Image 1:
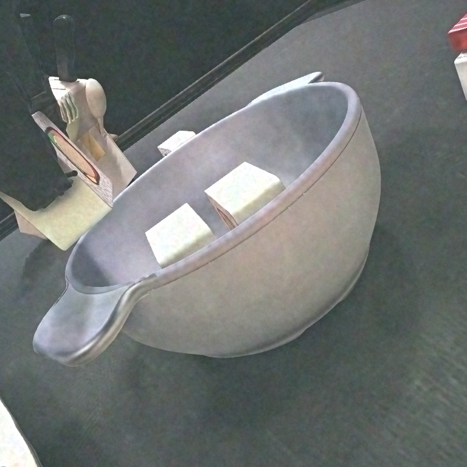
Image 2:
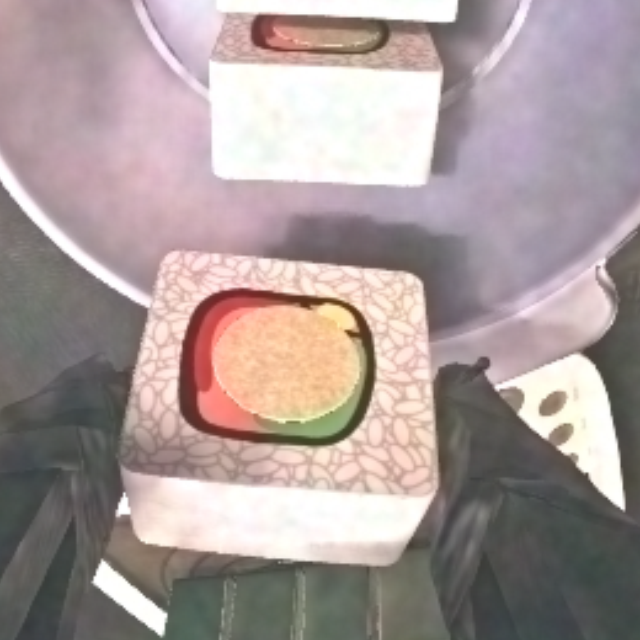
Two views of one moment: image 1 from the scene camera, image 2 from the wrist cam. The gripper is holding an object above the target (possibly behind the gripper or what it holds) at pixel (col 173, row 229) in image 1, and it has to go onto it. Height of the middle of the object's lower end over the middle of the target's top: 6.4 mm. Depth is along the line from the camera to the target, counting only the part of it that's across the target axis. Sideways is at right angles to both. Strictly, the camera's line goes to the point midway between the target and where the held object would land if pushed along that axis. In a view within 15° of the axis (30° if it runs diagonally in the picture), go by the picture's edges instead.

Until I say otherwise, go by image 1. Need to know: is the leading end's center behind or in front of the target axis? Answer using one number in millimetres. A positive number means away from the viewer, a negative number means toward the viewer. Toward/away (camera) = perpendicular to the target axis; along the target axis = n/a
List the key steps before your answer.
Image 1: leading end at (143, 227), target at (173, 229)
Image 2: leading end at (297, 191), target at (325, 127)
Let g be the gap along the axis, d the offset away from image 1's camera, and s the offset to the right in image 1
s ≈ -8.3 mm
In image 1 it looks 7.5 mm out along the axis: 0.94 g + 0.34 d + 0.01 s = 7.5
In image 2 it looks -4.6 mm across the axis (right is positive): -1.0 d - 0.01 s = -4.6
Solving: g = 6.4 mm, d = 4.7 mm
Answer: +4.7
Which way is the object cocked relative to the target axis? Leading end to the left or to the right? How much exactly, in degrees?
right, 7°
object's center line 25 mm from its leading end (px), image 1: (93, 178)
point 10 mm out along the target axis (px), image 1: (157, 209)
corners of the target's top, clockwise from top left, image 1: (143, 232), (186, 201), (209, 225), (157, 263)
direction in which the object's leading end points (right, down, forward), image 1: [0.61, 0.67, 0.42]
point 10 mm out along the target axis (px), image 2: (325, 157)
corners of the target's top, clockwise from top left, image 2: (213, 63), (442, 71), (427, 188), (218, 180)
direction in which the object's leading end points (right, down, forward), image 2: [0.07, -0.67, 0.74]
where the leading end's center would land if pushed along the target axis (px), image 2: (298, 171)
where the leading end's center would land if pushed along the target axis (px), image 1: (153, 239)
